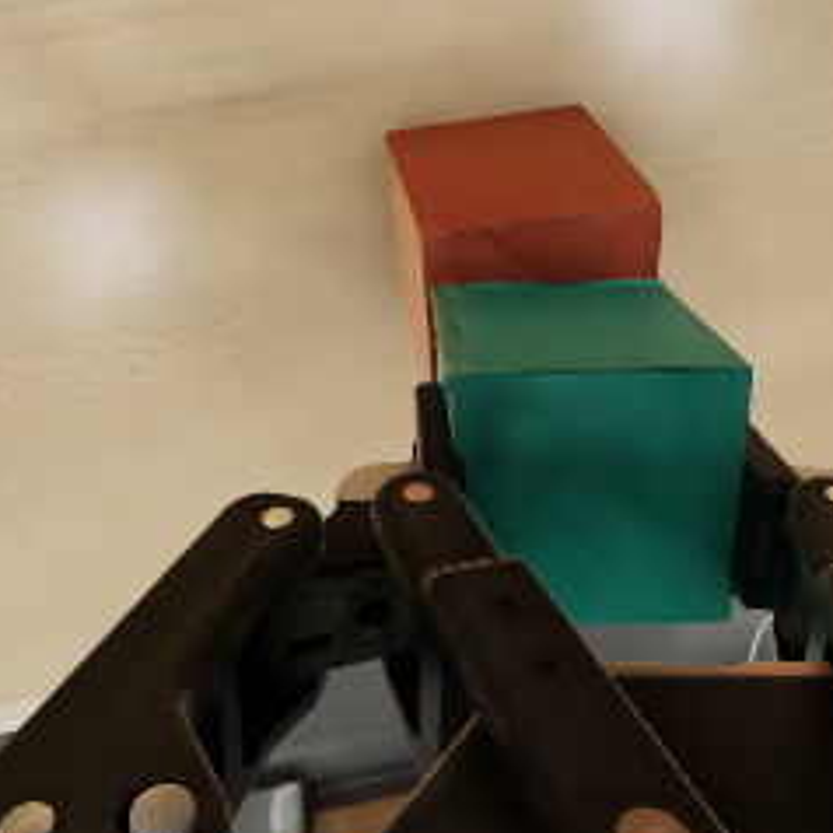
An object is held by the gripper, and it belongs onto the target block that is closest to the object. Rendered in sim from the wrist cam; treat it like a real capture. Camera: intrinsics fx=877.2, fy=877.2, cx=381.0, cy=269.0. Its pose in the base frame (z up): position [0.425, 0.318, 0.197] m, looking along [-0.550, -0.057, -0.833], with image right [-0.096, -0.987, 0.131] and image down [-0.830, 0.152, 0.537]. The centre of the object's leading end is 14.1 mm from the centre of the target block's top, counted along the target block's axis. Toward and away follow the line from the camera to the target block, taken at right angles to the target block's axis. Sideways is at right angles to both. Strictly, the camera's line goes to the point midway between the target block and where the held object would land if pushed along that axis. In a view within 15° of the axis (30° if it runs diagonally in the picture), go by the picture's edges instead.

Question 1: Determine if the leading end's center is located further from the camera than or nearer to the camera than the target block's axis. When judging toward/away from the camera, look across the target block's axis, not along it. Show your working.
Leading end at (545, 386), target block at (543, 319)
Gap along the axis ≈ 14.1 mm
Pushed straight on, it lands at (526, 344)
Its miss has a component of 16.5 px further from the camera
Scale that way ≈ 3.57 px/mm
Offset = 16.5 / 3.57 = 4.6 mm
Answer: further
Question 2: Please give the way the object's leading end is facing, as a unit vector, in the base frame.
[-0.31, -0.10, -0.94]
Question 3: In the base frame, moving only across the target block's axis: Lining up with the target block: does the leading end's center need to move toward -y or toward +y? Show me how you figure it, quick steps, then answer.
Move to the right ≈ 5.5 mm, along [0.33, -0.94, 0.00]
Move further from the camera ≈ -4.6 mm, along [-0.94, -0.33, 0.00]
y: 5.5 × -0.94 + -4.6 × -0.33 = -3.7 mm
Answer: -y
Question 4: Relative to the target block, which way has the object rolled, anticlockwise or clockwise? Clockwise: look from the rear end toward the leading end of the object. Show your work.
Across its leading end, its midline runs from (433, 390) to (657, 383)
Matched to the target block, that would run from (434, 398) to (657, 375)
So it's rolled about 5° clockwise
Answer: clockwise
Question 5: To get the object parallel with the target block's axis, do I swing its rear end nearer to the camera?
no
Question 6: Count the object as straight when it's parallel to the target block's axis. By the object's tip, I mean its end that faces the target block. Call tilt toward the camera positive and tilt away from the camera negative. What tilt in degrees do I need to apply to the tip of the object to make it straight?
+19°
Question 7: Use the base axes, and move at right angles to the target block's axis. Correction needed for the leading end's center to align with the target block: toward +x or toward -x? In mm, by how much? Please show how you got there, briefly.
Move to the right ≈ 5.5 mm, along [0.33, -0.94, 0.00]
Move further from the camera ≈ -4.6 mm, along [-0.94, -0.33, 0.00]
x: 5.5 × 0.33 + -4.6 × -0.94 = 6.1 mm
Answer: +x, 6.1 mm
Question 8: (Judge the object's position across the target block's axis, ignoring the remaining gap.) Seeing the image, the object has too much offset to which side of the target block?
The left
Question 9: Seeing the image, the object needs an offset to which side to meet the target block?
The right
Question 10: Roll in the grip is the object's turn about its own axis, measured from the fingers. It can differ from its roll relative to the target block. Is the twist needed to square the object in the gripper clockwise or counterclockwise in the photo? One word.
clockwise
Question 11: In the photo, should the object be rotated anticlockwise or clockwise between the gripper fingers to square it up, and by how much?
It should be rotated 2° clockwise between the fingers.
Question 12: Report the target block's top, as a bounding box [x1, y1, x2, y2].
[419, 198, 667, 424]
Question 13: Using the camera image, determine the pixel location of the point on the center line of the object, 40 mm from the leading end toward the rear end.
(589, 485)
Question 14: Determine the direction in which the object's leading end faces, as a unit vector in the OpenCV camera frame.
[0.01, -0.26, 0.96]
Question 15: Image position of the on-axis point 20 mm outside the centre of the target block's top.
(572, 379)
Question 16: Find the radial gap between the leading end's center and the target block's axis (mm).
7.2 mm
